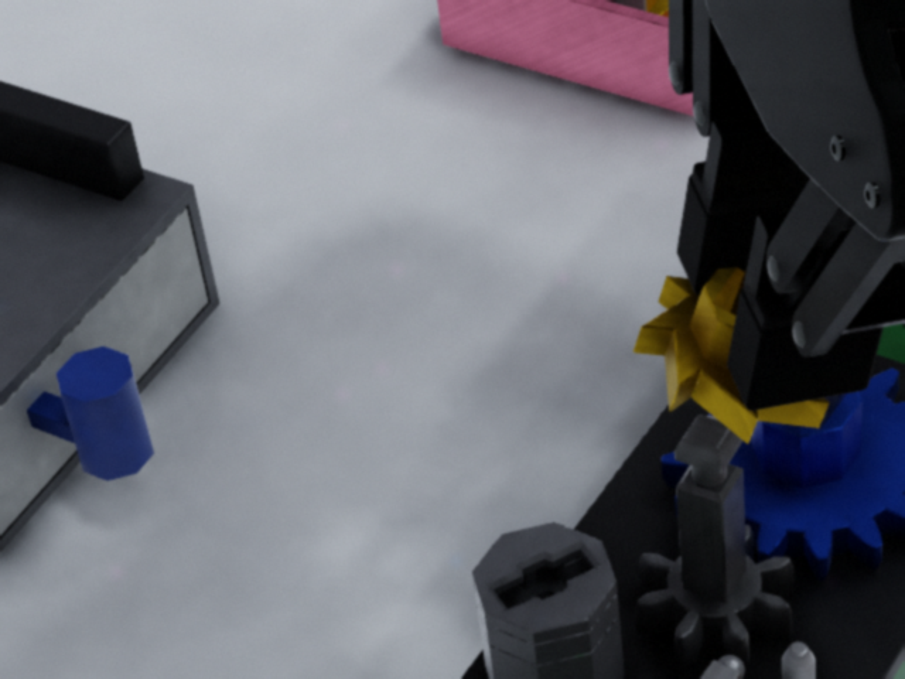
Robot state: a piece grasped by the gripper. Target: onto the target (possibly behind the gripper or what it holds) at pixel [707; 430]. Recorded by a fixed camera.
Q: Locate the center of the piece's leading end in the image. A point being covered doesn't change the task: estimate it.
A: (736, 364)
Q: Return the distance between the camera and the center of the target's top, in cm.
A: 38.5 cm
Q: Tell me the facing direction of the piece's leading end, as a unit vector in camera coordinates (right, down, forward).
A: [-0.18, 0.68, 0.71]
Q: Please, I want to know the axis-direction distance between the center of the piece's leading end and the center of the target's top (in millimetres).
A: 14 mm
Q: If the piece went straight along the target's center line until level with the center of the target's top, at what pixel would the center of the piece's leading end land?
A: (738, 432)
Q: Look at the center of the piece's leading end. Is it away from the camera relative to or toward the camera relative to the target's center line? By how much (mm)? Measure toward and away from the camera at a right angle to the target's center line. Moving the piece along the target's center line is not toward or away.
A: toward, 1 mm
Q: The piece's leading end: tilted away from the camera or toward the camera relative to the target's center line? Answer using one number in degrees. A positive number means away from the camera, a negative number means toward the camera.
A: 1
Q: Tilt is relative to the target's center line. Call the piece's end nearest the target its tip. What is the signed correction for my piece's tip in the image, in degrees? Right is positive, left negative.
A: 16°
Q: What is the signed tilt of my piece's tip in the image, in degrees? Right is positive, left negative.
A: -16°
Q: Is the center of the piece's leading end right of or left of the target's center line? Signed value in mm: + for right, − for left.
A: 5
